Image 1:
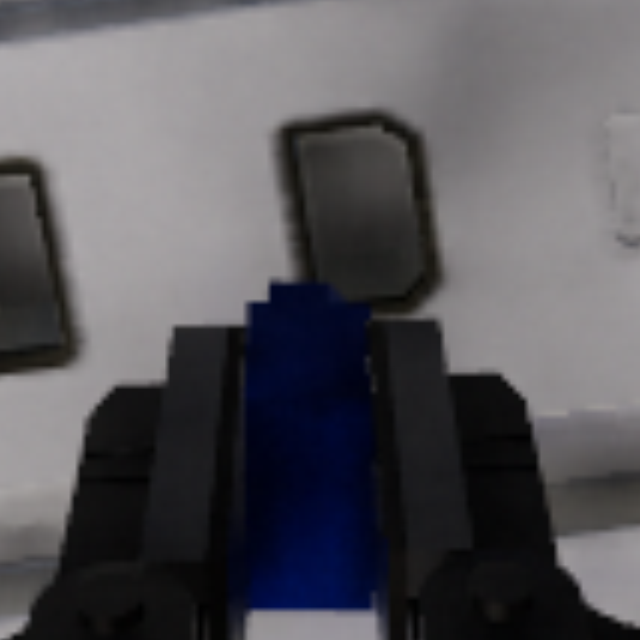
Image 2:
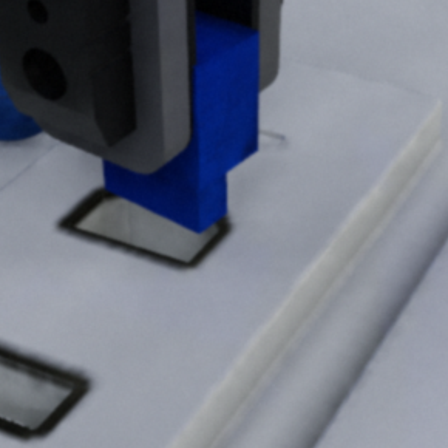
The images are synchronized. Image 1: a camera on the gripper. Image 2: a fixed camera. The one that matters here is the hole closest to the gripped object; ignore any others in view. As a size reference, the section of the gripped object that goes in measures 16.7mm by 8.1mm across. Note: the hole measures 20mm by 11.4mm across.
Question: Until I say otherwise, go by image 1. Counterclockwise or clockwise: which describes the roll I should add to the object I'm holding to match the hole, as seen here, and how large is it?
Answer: Counterclockwise, 10.2°.

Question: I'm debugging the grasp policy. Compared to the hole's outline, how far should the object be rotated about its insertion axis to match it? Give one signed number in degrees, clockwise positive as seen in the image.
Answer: -10.2°

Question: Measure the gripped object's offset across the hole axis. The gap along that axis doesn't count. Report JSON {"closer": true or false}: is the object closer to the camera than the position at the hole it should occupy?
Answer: {"closer": false}

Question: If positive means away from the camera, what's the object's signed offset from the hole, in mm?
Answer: +9 mm

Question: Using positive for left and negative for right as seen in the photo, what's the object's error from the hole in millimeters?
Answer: +6 mm

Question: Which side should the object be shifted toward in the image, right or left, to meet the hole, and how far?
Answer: Right, 6 mm

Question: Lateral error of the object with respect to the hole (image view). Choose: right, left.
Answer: Left
